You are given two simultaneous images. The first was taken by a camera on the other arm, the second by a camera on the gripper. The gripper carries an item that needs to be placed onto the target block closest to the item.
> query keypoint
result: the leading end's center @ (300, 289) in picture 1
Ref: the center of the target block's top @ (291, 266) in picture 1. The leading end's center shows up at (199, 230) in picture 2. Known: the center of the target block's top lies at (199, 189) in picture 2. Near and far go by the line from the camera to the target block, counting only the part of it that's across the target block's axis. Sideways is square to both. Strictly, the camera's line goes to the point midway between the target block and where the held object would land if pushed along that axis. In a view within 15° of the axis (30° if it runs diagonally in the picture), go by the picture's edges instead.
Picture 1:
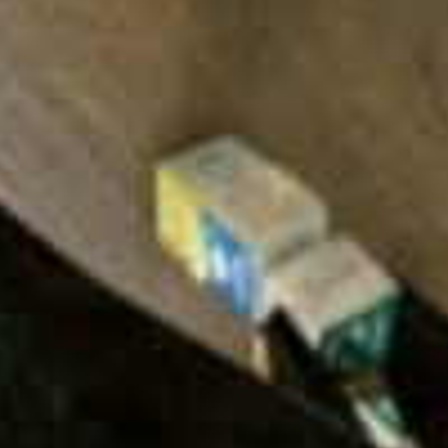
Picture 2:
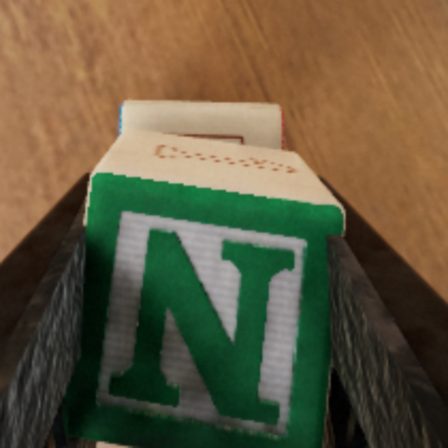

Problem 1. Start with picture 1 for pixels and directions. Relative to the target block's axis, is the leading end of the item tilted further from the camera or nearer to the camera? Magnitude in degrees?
Nearer, 6°
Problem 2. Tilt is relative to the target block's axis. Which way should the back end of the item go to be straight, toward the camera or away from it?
Toward the camera, by 6°.
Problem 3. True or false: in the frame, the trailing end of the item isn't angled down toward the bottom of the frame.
False
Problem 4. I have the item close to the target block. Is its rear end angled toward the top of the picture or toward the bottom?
Bottom
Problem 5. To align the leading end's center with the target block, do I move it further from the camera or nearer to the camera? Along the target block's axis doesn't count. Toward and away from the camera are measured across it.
Nearer
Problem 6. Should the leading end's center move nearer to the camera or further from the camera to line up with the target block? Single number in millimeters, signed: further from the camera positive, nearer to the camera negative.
-5.0
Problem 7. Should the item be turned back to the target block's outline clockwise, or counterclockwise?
counterclockwise
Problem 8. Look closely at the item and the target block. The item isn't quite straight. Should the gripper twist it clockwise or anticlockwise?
anticlockwise
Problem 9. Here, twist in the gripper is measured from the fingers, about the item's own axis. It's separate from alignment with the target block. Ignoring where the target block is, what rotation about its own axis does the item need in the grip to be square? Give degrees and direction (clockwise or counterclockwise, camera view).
7° counterclockwise
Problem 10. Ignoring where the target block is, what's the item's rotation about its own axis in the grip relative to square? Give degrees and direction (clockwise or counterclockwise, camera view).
7° clockwise
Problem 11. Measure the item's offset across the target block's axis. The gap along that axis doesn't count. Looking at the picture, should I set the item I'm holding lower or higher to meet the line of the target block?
higher
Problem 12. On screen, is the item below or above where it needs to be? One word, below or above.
below
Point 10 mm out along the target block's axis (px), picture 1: (308, 283)
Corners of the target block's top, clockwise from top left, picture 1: (245, 252), (327, 203), (333, 280), (253, 328)
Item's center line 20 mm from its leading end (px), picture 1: (336, 328)
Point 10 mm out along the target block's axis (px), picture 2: (200, 198)
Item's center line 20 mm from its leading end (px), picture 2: (200, 283)
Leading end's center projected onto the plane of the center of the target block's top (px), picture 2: (199, 224)
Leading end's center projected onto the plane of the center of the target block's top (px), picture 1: (292, 281)
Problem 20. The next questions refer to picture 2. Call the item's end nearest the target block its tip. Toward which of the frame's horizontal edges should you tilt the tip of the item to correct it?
Toward the bottom edge
